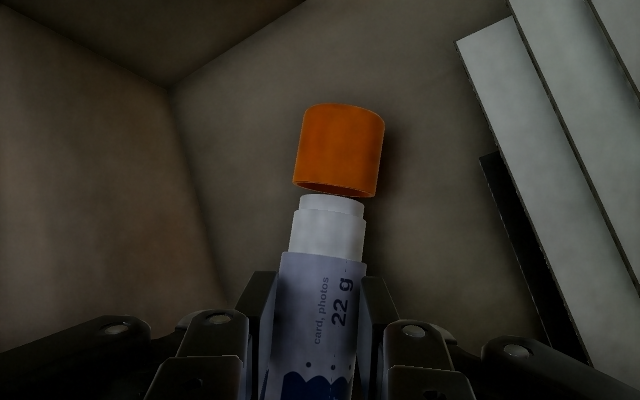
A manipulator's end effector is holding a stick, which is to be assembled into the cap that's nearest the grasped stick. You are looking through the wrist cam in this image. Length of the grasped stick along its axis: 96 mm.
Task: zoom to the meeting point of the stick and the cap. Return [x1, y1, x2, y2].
[210, 120, 490, 400]
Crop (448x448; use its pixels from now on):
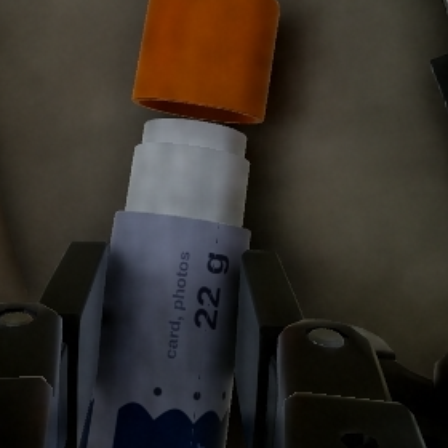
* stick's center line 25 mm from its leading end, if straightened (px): (175, 256)
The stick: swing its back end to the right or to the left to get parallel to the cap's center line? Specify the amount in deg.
1 degree left
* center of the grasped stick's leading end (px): (195, 132)
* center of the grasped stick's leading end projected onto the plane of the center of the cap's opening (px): (198, 112)
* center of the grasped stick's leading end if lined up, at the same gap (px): (194, 131)
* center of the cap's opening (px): (197, 111)
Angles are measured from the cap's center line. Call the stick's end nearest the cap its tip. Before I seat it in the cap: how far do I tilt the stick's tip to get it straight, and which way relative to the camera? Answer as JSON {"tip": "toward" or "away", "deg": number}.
{"tip": "toward", "deg": 7}
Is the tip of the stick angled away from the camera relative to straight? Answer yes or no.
yes
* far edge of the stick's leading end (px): (194, 142)
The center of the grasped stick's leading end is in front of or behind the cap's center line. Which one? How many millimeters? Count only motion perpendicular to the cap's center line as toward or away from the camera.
Hard to tell from this view: somewhere between 7 mm in front and 6 mm behind. A closer look or another angle would help.
